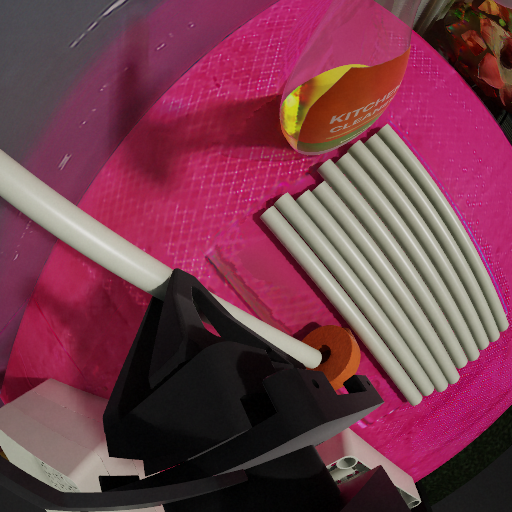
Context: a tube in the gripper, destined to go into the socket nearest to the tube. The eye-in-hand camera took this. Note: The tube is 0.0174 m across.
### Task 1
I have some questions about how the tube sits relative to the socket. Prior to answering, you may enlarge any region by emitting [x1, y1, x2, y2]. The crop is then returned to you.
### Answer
[250, 300, 350, 400]
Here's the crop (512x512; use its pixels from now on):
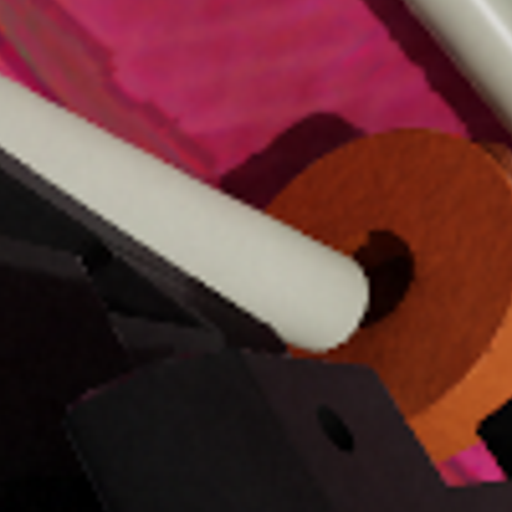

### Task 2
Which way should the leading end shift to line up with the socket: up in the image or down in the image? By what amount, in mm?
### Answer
up, 7.7 mm

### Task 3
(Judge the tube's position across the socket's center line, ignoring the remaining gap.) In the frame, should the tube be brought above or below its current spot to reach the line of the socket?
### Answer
Above

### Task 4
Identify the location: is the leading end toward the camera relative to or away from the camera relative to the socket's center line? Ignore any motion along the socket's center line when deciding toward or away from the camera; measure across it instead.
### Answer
toward

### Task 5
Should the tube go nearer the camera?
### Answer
No

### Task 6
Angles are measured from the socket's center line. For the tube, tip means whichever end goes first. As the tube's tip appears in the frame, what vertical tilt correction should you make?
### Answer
Tip tilted down
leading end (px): (322, 301)
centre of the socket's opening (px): (364, 278)
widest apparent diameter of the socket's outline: 111 px
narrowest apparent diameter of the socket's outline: 84 px
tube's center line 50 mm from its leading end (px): (140, 218)
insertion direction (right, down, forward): [0.64, 0.63, 0.45]
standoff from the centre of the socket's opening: 9.3 mm
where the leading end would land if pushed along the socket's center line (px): (349, 321)
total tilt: 9 degrees
